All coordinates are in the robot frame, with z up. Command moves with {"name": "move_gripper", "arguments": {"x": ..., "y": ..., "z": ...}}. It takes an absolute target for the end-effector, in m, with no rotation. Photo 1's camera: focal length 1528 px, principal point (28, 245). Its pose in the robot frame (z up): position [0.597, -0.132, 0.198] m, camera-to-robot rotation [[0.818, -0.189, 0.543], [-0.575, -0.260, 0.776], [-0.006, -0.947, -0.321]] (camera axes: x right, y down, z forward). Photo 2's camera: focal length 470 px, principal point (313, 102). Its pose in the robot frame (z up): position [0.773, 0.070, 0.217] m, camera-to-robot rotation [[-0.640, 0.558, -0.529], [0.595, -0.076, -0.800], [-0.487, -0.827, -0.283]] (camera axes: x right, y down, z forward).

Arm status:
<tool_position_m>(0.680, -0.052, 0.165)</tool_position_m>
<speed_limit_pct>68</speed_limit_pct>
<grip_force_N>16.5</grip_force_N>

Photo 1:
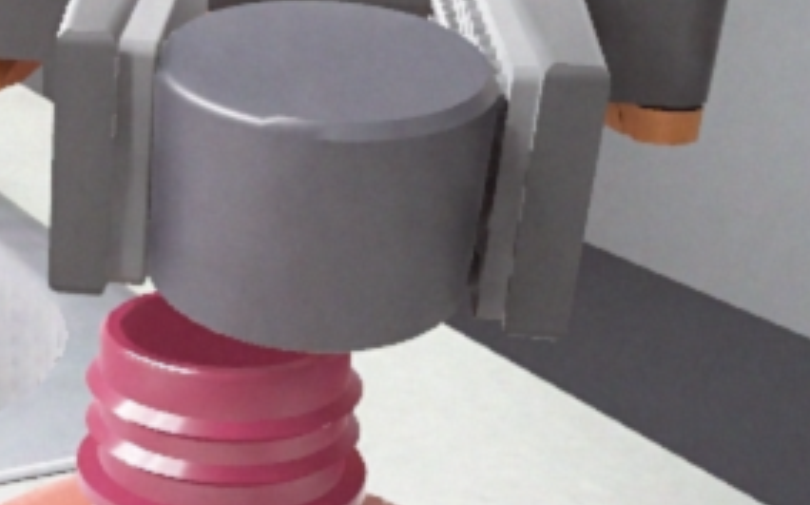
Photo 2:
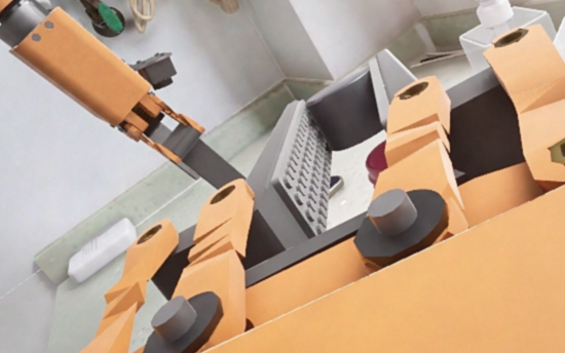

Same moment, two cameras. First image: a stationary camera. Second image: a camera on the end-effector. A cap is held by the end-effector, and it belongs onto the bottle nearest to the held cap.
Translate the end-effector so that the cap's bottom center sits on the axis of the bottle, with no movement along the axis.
{"name": "move_gripper", "arguments": {"x": 0.680, "y": -0.043, "z": 0.165}}

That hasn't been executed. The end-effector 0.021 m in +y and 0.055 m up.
{"name": "move_gripper", "arguments": {"x": 0.680, "y": -0.031, "z": 0.220}}
